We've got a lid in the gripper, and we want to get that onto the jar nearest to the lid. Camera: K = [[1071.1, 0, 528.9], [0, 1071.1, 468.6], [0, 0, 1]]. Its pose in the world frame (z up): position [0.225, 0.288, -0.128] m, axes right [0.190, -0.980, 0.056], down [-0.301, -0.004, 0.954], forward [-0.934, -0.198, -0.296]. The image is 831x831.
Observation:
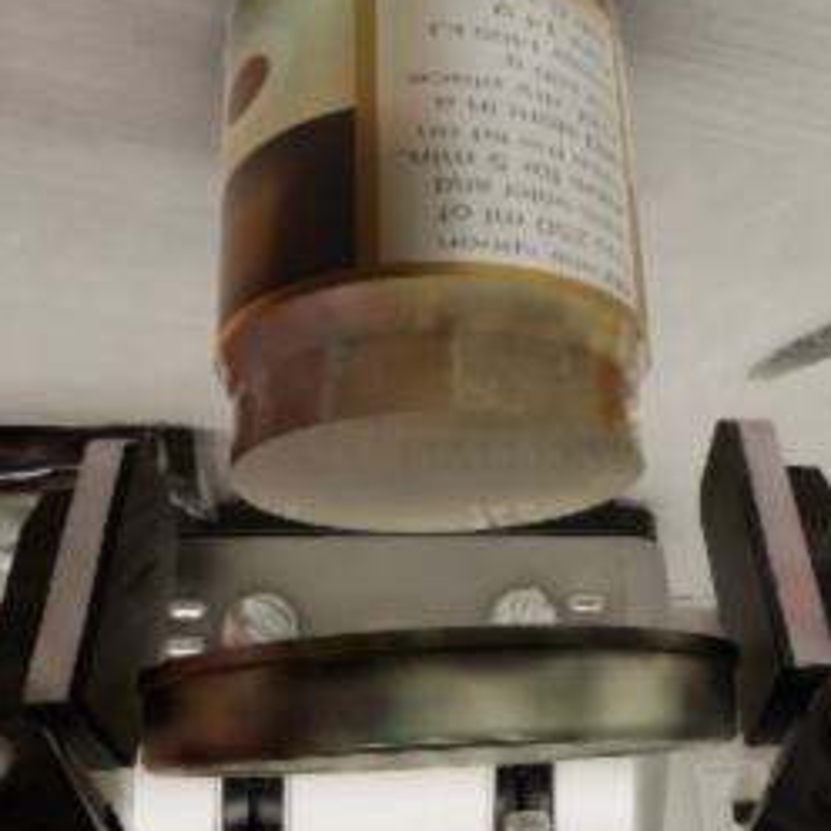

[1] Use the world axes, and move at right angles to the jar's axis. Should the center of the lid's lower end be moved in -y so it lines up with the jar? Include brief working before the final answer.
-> Move right ≈ 0.3 mm, along [0.12, -0.99, 0.00]
Move away from the camera ≈ 29.1 mm, along [-0.99, -0.12, 0.00]
y: 0.3 × -0.99 + 29.1 × -0.12 = -3.8 mm
So: yes
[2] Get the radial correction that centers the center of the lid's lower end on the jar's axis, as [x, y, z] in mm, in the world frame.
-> [-28.8, -3.8, 0.0]
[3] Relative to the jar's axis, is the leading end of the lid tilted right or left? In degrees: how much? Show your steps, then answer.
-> Leading end at [445, 669]
10 mm back along its center line: [447, 749]
If it were straight, that would be at [447, 749]
The difference has a component of 0.1 px right
At about 7.93 px/mm, that's 0.1 / 7.93 = 0.0 mm
Its tail end leans asin(0.0 / 10) = 0° that way
So: 0°
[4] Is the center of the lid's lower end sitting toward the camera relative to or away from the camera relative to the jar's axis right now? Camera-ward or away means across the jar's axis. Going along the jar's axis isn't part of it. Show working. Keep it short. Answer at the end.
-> Leading end at [445, 669], jar at [440, 482]
Gap along the axis ≈ 34.0 mm
Pushed straight on, it lands at [437, 422]
Its miss has a component of 59.9 px toward the camera
Scale that way ≈ 2.06 px/mm
Offset = 59.9 / 2.06 = 29.1 mm
So: toward
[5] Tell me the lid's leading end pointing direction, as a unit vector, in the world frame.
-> [0.01, 0.00, -1.00]
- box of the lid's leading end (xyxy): [136, 623, 738, 698]
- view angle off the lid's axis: 84°
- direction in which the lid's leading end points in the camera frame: [-0.06, -0.96, 0.29]
